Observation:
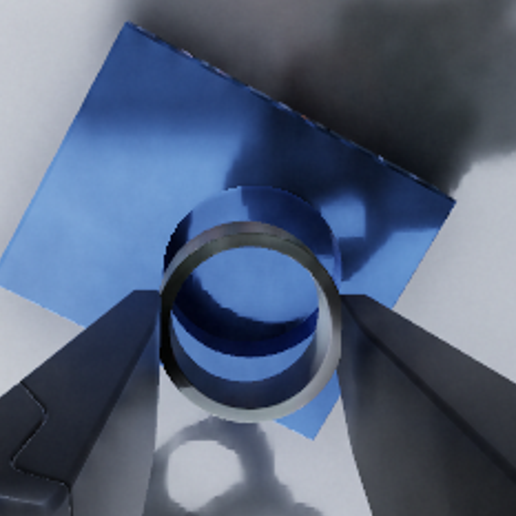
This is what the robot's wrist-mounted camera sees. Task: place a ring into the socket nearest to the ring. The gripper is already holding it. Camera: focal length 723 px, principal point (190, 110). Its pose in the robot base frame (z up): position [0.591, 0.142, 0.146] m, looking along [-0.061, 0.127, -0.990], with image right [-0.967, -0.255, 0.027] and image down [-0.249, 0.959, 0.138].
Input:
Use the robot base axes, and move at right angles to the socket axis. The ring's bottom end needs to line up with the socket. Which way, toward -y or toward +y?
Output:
-y
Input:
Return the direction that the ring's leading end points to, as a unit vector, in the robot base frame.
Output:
[-0.06, 0.12, -0.99]
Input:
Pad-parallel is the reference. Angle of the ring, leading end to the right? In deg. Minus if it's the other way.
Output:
0
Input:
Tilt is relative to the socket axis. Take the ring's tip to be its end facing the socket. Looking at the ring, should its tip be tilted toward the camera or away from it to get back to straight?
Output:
toward
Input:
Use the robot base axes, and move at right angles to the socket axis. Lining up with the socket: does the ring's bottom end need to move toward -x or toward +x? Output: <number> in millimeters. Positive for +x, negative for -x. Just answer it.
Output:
-2.5
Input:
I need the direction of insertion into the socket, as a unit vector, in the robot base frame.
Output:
[0.00, 0.00, -1.00]
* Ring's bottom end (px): (244, 307)
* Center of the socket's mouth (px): (252, 273)
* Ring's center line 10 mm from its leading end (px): (250, 327)
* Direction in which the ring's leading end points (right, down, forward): [0.00, -0.01, 1.00]
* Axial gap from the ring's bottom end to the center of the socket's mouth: 13.4 mm
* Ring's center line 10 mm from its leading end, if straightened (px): (252, 336)
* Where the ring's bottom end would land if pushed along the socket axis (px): (237, 276)
